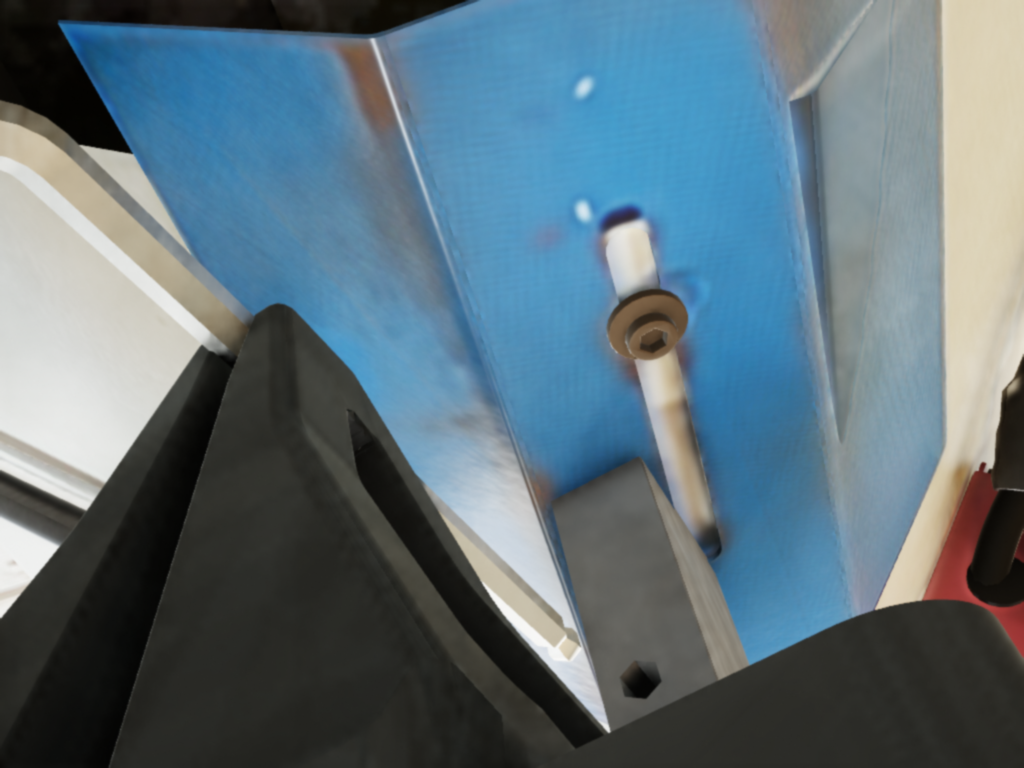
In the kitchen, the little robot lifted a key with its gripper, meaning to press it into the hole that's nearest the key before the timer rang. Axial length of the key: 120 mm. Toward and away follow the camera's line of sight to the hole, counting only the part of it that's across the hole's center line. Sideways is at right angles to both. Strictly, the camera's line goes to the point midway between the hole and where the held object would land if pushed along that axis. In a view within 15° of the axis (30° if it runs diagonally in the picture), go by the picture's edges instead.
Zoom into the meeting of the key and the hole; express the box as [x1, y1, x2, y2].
[450, 498, 720, 768]
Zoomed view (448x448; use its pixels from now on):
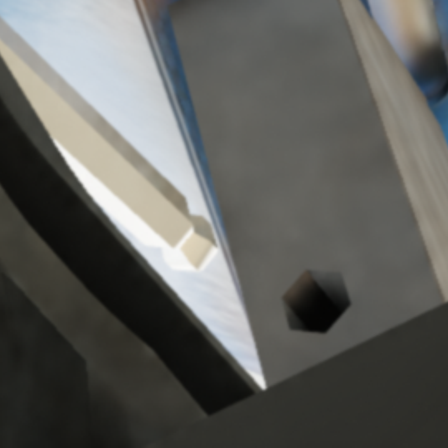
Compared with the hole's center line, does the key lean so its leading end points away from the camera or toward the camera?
Away
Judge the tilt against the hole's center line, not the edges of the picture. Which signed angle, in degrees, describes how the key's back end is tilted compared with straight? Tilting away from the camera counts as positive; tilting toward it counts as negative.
-4°
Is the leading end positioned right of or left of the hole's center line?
Left
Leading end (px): (198, 252)
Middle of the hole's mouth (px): (315, 301)
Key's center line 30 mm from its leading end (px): (51, 115)
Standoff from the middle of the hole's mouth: 14.4 mm
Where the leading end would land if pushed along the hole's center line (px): (257, 318)
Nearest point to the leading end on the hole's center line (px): (259, 234)
